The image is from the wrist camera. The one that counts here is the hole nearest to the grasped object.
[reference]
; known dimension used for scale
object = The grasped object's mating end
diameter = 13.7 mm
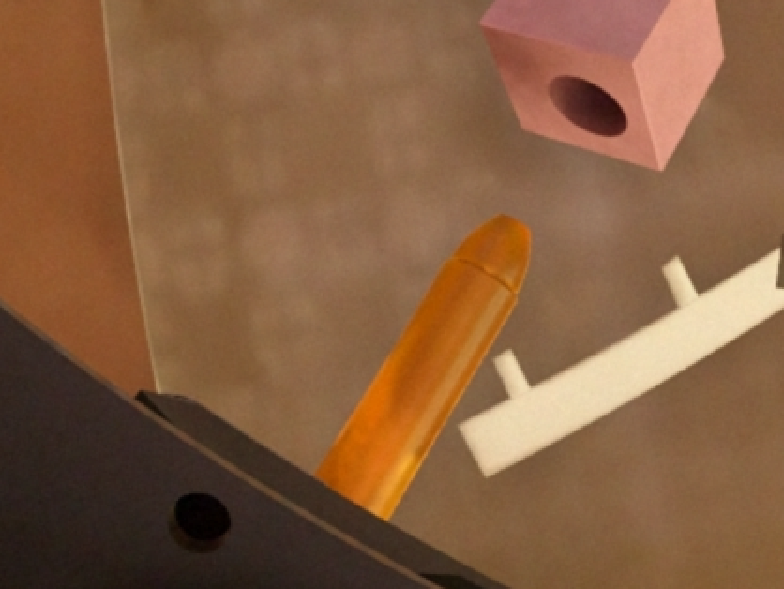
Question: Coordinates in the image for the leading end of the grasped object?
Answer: (514, 223)
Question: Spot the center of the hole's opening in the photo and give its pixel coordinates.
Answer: (587, 106)
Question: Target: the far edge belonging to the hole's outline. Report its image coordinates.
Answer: (575, 125)
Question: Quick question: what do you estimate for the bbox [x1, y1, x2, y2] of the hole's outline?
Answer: [548, 75, 627, 136]
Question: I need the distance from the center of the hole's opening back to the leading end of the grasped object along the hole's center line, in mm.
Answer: 27.1 mm
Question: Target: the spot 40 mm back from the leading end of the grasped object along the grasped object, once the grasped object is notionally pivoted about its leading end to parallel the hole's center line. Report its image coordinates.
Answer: (383, 417)
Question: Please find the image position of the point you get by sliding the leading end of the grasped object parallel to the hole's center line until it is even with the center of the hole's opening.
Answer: (589, 107)
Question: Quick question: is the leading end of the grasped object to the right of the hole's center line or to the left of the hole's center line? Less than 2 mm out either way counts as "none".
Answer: none
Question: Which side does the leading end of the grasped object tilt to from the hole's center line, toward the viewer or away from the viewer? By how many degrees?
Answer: Toward, 5°
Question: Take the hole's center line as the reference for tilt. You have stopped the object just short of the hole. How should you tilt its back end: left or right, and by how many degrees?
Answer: Left, 3°
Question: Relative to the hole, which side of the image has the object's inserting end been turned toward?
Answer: Left
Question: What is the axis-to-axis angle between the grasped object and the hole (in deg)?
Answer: 6°
